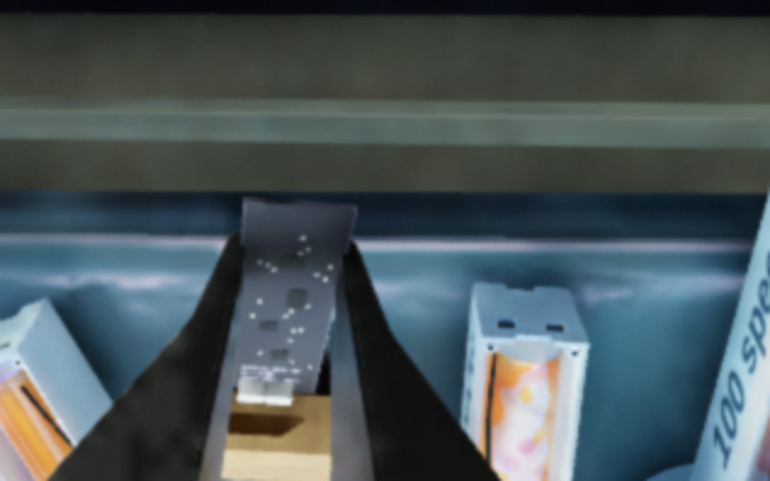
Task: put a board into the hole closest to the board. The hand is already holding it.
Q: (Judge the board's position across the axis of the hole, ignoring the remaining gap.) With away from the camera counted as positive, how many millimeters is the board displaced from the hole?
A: 2.4 mm
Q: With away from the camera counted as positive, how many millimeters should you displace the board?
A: -2.4 mm
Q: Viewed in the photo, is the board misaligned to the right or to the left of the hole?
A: Right
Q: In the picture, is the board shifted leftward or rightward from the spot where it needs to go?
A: It's shifted rightward.
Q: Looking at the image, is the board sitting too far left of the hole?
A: No
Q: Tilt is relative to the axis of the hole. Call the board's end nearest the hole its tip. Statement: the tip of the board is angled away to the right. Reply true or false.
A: false
